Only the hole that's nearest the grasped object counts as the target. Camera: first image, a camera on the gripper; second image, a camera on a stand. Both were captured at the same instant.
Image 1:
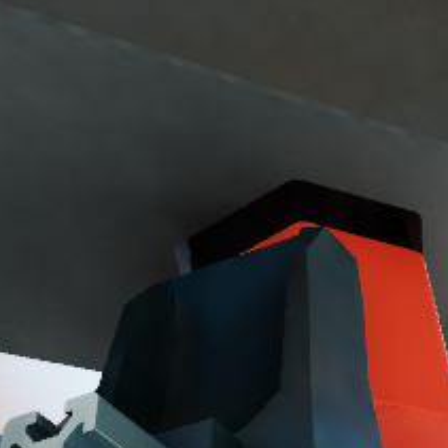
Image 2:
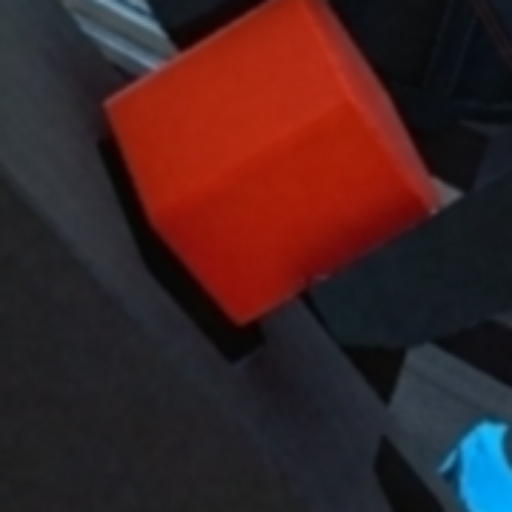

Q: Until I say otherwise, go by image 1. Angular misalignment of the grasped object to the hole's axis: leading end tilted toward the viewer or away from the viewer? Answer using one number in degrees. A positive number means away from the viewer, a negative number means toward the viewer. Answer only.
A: 1
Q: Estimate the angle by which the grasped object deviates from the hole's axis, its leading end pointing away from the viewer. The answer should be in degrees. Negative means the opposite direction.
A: 1
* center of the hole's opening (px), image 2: [184, 245]
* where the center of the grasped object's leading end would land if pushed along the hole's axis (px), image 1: [309, 300]
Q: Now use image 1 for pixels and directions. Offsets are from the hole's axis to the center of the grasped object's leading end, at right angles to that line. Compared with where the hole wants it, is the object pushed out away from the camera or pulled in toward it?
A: Pushed out
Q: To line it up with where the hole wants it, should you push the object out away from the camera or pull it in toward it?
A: Pull in
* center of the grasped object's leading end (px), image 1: [311, 313]
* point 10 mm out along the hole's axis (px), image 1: [314, 338]
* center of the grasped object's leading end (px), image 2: [187, 206]
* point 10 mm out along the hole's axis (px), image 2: [254, 203]
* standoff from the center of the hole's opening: 2.3 mm
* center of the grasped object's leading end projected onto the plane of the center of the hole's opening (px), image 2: [172, 216]
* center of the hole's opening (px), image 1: [305, 278]
